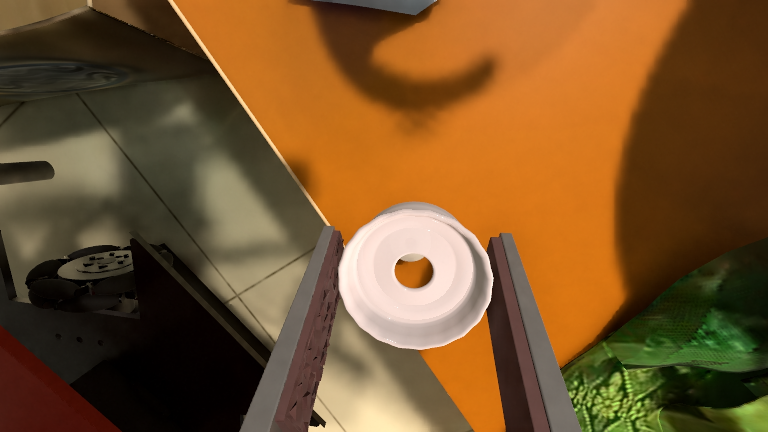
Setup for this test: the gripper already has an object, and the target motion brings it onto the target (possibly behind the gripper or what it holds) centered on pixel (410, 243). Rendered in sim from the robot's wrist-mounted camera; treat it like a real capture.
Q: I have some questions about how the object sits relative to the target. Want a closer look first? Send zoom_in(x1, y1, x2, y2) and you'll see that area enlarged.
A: zoom_in(360, 170, 530, 340)
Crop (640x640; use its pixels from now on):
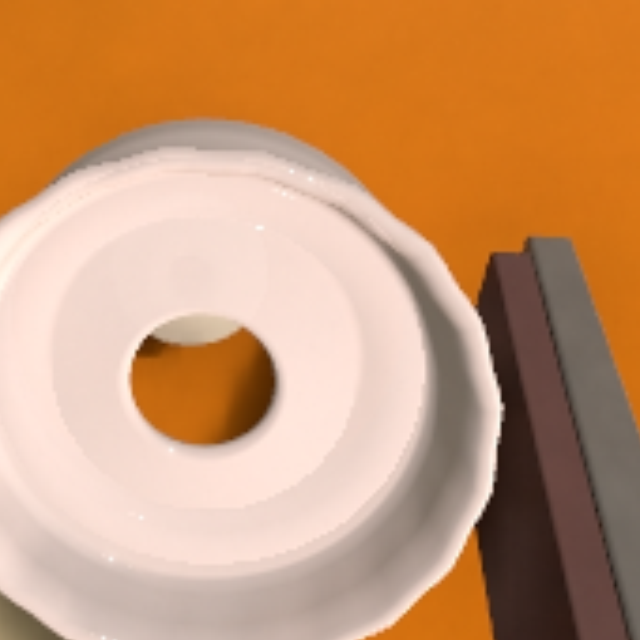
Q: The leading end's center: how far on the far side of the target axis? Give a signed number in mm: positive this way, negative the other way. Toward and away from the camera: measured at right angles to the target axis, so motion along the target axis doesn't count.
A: +1.9
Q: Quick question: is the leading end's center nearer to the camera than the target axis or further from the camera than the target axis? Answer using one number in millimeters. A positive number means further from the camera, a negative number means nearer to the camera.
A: +1.9
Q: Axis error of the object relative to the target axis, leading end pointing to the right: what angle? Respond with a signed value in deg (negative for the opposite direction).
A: +1
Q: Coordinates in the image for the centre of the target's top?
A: (189, 275)
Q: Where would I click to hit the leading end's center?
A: (204, 320)
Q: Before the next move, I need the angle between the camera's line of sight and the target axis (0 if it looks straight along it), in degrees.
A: 20 degrees
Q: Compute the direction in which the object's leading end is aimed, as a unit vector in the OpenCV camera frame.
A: [0.11, -0.27, 0.96]
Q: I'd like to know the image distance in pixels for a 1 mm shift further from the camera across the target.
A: 8.9
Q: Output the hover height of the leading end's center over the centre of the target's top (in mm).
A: 7.8 mm
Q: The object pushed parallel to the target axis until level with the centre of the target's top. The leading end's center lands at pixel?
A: (204, 292)
